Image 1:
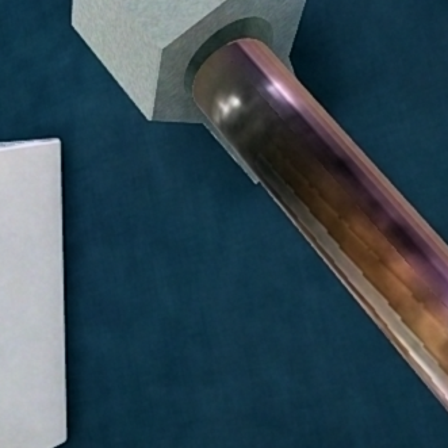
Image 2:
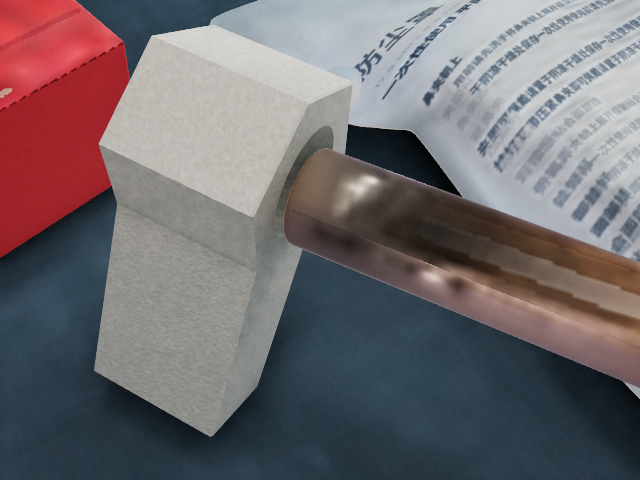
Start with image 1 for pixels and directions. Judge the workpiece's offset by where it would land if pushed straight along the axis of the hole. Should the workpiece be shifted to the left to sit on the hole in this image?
No

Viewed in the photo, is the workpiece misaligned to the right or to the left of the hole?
Left

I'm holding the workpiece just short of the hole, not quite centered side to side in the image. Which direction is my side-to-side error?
Leftward.

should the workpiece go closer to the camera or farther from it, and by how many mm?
closer to the camera, 1.8 mm

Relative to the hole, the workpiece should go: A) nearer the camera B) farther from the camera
A

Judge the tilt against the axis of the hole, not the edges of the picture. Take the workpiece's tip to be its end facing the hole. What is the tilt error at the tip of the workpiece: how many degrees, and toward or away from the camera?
4.1° away from the camera

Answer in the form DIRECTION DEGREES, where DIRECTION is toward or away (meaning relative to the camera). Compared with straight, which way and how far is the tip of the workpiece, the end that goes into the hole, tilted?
away 4.1

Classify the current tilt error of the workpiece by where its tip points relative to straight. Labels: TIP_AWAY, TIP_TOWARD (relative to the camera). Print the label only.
TIP_AWAY
